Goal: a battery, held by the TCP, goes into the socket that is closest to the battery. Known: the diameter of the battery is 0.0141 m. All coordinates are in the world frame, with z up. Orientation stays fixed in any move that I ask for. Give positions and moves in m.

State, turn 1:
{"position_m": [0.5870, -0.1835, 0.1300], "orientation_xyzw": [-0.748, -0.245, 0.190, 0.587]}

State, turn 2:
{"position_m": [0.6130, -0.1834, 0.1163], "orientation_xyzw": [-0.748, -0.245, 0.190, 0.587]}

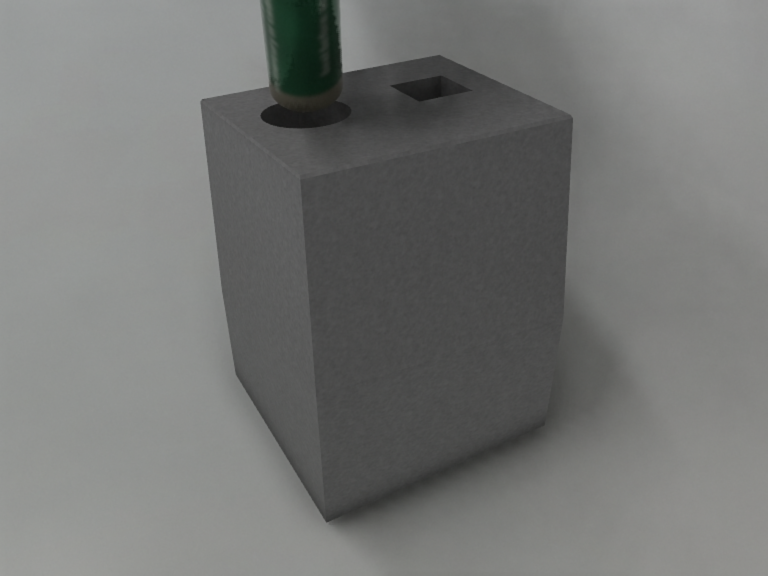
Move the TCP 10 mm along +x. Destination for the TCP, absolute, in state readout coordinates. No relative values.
[0.6230, -0.1834, 0.1163]
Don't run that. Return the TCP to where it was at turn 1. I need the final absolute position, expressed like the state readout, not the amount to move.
[0.5870, -0.1835, 0.1300]
